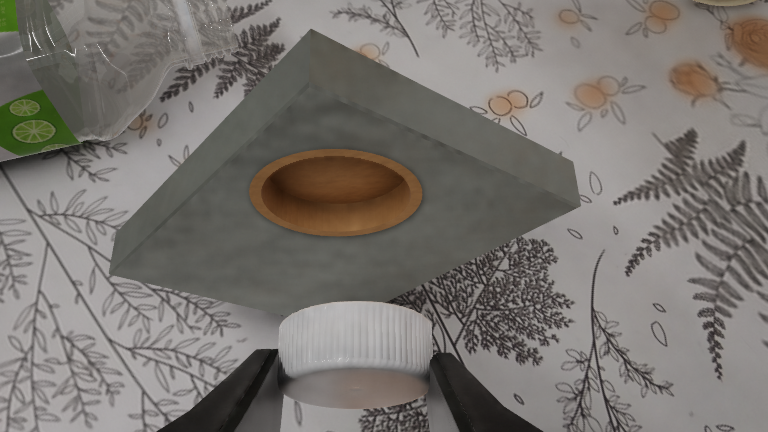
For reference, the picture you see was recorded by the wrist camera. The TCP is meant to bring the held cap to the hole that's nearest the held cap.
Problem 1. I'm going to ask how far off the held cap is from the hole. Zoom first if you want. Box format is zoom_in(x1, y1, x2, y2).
zoom_in(170, 92, 510, 432)
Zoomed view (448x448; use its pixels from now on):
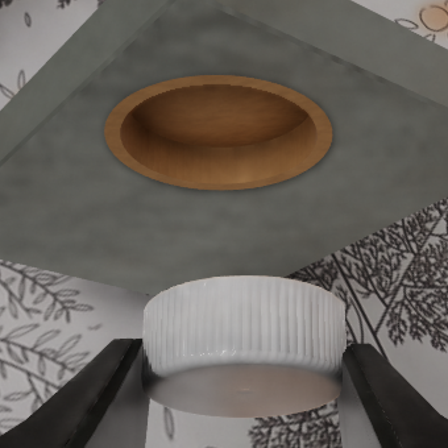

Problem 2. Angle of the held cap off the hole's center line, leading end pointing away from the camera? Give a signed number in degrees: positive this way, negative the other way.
+1.4

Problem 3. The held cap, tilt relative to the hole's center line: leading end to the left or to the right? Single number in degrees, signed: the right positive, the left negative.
0.0

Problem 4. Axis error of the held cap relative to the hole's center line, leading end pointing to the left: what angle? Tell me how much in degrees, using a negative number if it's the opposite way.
0.0

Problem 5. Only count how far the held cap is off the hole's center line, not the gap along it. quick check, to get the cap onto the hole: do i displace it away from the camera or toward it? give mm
toward the camera, 8.3 mm

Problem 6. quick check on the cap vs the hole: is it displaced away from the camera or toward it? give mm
away from the camera, 8.3 mm
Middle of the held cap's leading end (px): (244,314)
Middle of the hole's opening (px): (219,138)
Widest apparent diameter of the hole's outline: 197 px
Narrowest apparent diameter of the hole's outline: 99 px
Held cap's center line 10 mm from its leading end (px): (244,374)
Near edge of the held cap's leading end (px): (246,274)
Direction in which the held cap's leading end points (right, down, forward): [-0.02, -0.87, 0.50]
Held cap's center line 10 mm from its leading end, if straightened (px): (244,374)
